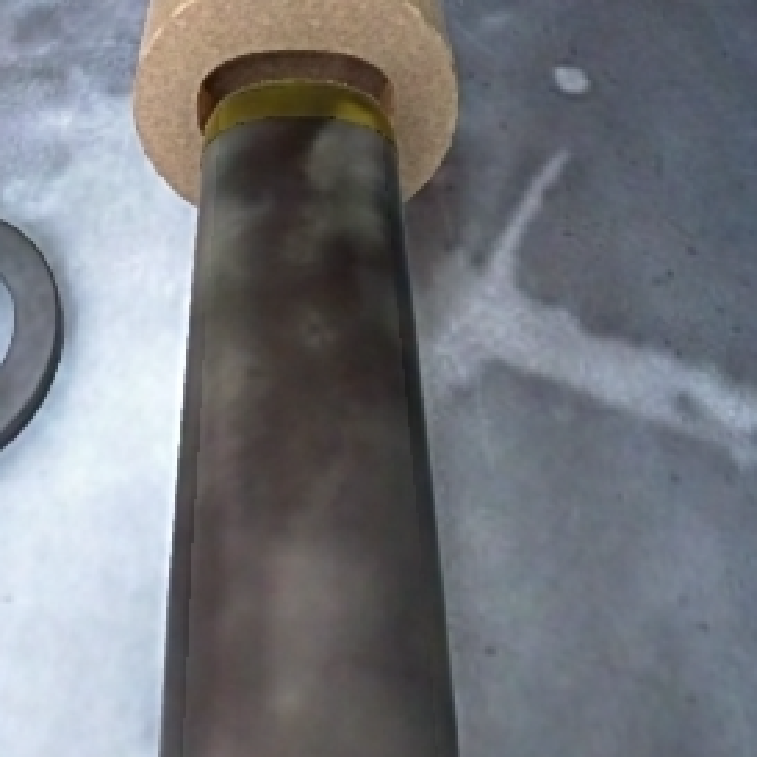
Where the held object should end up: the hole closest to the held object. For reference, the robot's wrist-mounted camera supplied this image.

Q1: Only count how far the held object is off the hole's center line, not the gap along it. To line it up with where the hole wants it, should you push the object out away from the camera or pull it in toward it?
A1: Pull in
